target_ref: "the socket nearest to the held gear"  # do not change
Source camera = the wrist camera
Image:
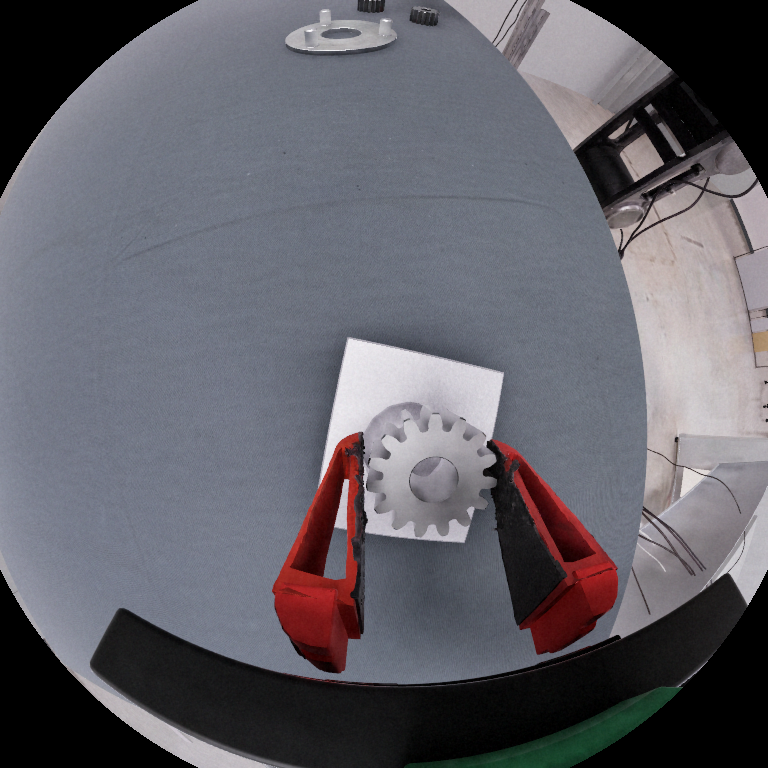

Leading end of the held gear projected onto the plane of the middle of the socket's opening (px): (413, 447)
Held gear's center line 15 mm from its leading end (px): (429, 470)
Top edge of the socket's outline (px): (409, 401)
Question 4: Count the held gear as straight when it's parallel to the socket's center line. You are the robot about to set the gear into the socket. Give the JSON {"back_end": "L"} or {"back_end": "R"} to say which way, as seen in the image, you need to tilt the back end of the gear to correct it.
{"back_end": "R"}
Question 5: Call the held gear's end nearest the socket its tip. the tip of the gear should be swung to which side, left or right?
left
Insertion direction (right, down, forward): [-0.09, 0.03, 1.00]
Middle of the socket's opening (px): (408, 449)
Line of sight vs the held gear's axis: 17°
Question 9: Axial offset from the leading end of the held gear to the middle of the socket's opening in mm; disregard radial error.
Can't tell exactly from nearly end-on: roughly 22 to 37 mm. A side view would help.
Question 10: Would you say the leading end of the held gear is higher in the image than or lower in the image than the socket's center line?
Higher
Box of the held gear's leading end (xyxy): [371, 405, 476, 506]
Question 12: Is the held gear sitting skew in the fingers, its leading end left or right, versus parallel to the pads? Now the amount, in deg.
0°
